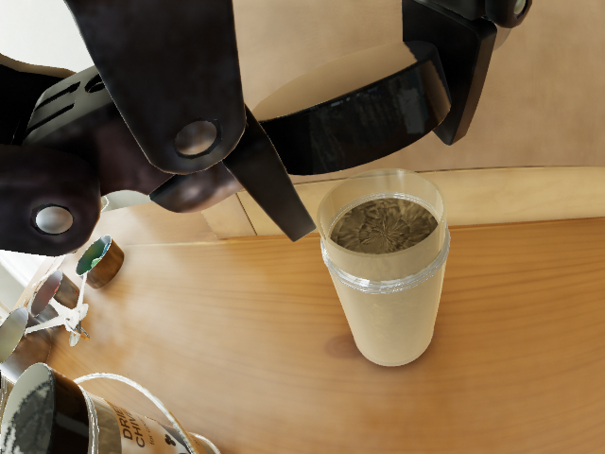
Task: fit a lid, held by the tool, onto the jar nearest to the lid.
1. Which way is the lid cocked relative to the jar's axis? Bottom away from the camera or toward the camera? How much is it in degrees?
toward, 2°
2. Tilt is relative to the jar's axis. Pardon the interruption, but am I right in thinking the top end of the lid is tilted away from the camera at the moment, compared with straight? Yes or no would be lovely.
Yes
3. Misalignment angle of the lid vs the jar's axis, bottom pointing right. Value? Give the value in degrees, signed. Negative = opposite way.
9
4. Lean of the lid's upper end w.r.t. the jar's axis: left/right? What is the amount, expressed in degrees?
left, 9°
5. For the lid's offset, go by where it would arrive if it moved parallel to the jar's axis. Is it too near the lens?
Yes
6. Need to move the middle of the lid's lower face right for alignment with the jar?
yes
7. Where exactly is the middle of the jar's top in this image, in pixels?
(380, 205)
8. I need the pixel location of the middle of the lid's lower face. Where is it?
(356, 119)
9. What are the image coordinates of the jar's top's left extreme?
(315, 215)
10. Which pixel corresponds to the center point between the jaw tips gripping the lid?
(363, 159)
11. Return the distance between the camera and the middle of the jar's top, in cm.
8.5 cm
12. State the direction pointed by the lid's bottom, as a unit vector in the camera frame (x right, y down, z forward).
[0.44, 0.69, 0.57]
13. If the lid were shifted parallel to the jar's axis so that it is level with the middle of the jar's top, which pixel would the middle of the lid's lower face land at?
(374, 210)
